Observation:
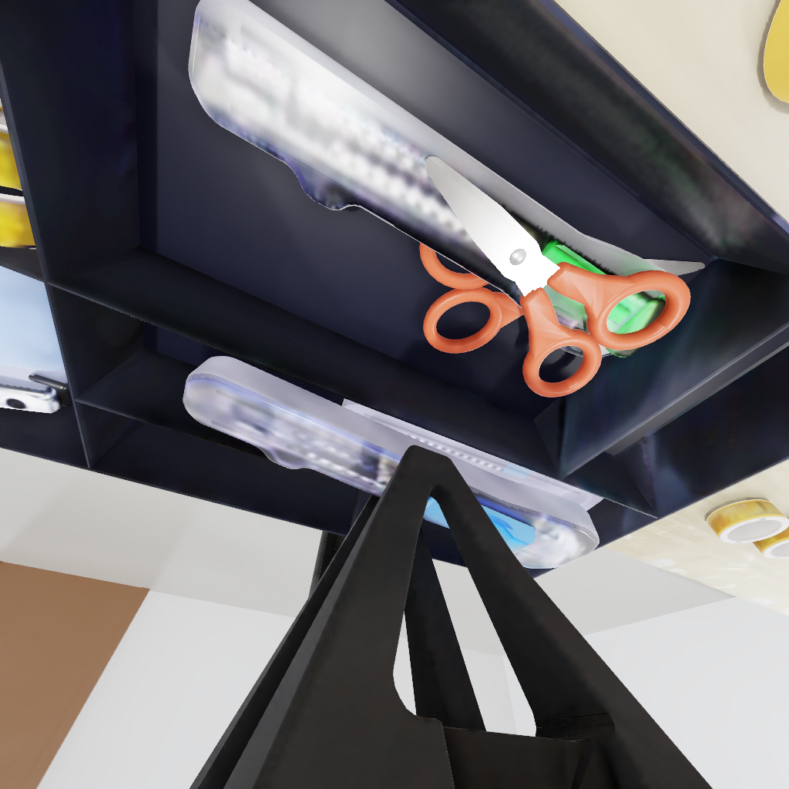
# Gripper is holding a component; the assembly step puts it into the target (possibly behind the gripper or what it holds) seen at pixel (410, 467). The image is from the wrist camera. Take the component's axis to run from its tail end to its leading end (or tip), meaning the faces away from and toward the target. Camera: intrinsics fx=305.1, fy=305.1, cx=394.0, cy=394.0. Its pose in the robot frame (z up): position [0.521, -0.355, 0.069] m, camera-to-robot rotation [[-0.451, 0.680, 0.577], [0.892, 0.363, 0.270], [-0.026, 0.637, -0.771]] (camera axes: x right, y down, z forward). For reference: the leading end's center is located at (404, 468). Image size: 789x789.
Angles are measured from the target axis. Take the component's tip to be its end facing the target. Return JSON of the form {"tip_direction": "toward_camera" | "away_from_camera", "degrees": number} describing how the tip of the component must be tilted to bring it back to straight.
{"tip_direction": "toward_camera", "degrees": 4}

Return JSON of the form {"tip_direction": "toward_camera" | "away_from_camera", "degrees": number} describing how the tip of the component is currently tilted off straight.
{"tip_direction": "away_from_camera", "degrees": 4}

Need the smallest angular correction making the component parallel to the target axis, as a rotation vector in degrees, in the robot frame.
[-6, 1, 0]

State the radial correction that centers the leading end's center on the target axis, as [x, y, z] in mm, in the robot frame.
[8.6, 7.5, 0.0]

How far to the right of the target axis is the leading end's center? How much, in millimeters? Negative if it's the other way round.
-2.5

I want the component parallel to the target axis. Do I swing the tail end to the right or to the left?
right

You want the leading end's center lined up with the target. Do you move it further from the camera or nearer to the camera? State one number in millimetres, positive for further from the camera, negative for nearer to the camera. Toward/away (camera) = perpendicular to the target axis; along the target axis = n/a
11.2

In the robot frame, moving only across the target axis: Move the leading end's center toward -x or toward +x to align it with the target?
+x
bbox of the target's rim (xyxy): [48, 283, 656, 553]
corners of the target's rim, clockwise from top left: (48, 283), (656, 517), (580, 553), (74, 399)
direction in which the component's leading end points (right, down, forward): [0.12, -0.59, 0.80]
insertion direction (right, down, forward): [0.03, -0.64, 0.77]
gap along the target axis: 9.0 mm
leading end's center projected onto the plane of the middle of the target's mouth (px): (404, 449)
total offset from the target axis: 11.5 mm
